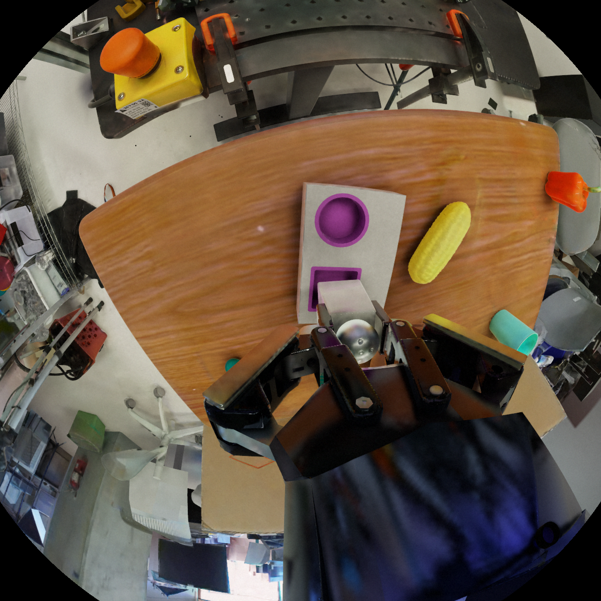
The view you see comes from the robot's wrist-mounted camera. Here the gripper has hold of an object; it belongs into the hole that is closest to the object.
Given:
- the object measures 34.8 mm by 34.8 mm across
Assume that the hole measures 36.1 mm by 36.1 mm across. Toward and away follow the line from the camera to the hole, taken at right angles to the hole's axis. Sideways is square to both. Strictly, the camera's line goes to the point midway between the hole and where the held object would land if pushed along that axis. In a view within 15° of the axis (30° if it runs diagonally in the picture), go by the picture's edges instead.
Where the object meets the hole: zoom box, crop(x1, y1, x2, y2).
crop(240, 220, 410, 390)
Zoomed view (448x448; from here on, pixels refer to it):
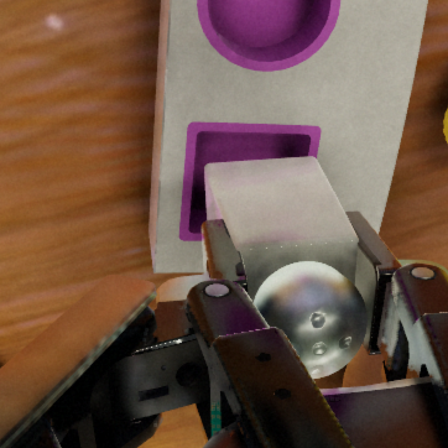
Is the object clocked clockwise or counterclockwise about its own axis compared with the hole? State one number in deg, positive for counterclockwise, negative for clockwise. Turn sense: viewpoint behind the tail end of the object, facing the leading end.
7
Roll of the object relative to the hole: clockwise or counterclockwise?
counterclockwise
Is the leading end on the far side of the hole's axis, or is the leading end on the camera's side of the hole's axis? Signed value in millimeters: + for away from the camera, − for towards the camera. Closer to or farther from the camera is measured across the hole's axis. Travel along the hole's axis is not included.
6.4
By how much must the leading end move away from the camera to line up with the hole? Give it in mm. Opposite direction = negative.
-6.4
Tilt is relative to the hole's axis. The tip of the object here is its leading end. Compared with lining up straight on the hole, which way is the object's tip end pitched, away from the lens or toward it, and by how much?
Away from the lens, 10°
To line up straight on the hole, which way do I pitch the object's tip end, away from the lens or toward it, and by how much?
Toward the lens, 10°
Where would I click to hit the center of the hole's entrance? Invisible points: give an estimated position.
(248, 185)
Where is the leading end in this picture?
(261, 212)
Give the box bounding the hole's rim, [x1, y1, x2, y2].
[188, 131, 311, 233]
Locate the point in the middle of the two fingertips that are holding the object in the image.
(282, 249)
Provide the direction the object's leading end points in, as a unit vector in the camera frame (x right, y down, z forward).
[-0.01, -0.36, 0.93]
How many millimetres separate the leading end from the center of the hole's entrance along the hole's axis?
7.6 mm
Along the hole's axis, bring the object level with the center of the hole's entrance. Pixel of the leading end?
(256, 200)
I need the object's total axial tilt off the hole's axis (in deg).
10
